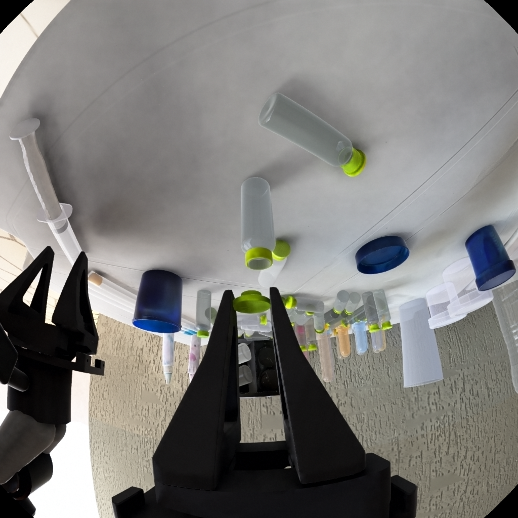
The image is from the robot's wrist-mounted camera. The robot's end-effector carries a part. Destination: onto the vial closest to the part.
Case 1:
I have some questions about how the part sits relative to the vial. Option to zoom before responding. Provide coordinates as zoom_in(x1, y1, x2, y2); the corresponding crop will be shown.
zoom_in(180, 230, 300, 350)
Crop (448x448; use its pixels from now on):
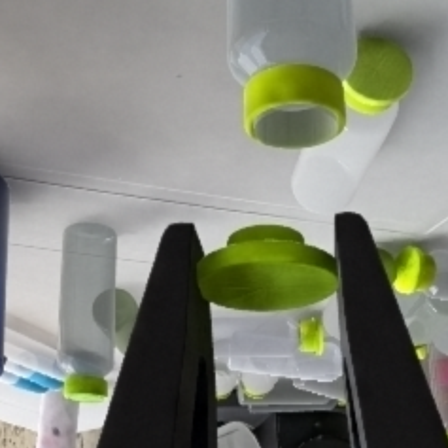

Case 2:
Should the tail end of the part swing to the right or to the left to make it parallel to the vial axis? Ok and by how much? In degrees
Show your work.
Leading end at x=265, y=239
10 mm back along its center line: x=268, y=315
If it were straight, that would be at x=268, y=316
The difference has a component of 0.1 px to the left
At about 8.41 px/mm, that's 0.1 / 8.41 = 0.0 mm
Its tail end leans asin(0.0 / 10) = 0° that way
Answer: 0°

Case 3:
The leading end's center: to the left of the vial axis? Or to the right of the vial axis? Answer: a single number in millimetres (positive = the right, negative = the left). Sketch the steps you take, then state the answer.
Leading end at x=265, y=239, vial at x=295, y=126
Gap along the axis ≈ 18.6 mm
Pushed straight on, it lands at x=260, y=109
Its miss has a component of 34.2 px to the left
Scale that way ≈ 7.37 px/mm
Offset = 34.2 / 7.37 = 4.6 mm
Answer: -4.6

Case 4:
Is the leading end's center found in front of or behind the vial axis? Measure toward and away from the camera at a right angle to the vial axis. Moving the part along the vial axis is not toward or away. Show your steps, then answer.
Leading end at x=265, y=239, vial at x=295, y=126
Gap along the axis ≈ 18.6 mm
Pushed straight on, it lands at x=260, y=109
Its miss has a component of 19.0 px toward the viewer
Scale that way ≈ 3.65 px/mm
Offset = 19.0 / 3.65 = 5.2 mm
Answer: In front

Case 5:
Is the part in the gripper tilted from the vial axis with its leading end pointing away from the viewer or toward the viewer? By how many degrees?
2° away

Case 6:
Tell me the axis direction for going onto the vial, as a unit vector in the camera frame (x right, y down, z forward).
[-0.05, -0.86, 0.51]

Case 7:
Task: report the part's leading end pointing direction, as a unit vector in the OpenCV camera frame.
[-0.05, -0.85, 0.53]

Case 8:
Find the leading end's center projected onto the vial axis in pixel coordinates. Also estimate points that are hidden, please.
x=303, y=252
